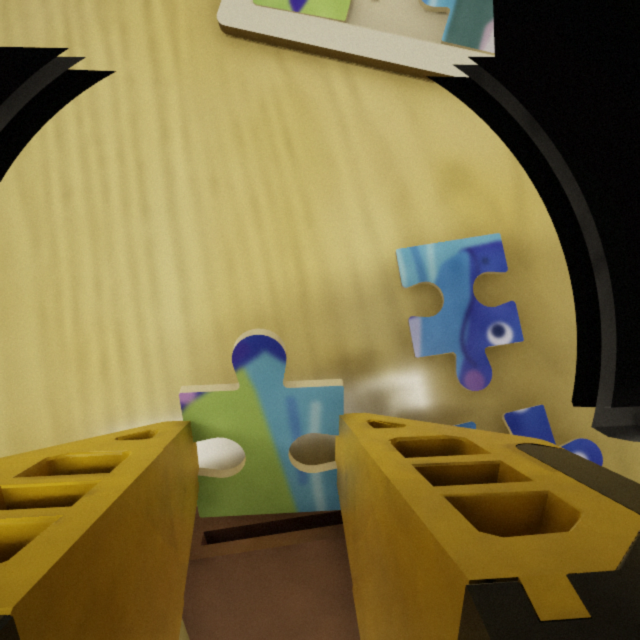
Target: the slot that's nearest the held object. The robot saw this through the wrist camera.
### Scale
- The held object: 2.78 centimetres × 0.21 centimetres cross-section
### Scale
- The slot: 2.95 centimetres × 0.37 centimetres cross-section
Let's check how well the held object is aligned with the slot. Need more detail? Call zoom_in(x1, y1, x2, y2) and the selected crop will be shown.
zoom_in(100, 270, 470, 640)
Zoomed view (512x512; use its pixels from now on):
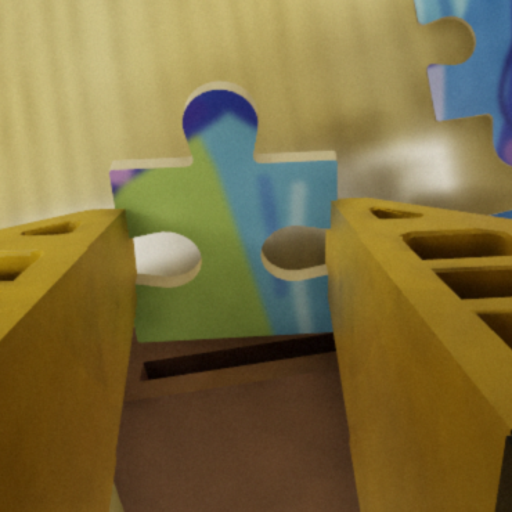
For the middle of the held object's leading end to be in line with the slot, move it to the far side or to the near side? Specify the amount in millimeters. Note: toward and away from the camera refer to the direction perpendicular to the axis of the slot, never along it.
Far side, 0.5 mm
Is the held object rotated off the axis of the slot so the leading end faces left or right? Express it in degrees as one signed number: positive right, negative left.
-6.0
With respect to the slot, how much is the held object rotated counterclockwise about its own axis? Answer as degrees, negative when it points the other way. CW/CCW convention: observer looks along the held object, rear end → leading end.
-0.5
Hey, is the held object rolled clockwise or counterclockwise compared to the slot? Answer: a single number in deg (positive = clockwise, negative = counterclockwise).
+0.5
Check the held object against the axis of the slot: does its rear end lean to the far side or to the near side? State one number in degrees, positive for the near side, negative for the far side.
+6.0
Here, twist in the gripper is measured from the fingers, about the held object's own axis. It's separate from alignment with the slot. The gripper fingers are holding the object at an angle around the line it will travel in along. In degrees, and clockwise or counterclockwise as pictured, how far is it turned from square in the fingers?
1.6 degrees, clockwise
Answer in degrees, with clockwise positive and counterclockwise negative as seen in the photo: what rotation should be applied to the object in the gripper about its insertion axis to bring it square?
-1.6°
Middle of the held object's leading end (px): (238, 331)
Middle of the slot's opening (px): (241, 356)
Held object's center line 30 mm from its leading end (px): (223, 154)
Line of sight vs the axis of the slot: 47.3 degrees
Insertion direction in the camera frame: [0.14, 0.91, 0.39]
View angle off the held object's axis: 43.3 degrees
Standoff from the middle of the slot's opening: 5.0 mm
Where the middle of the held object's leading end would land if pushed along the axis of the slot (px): (244, 358)
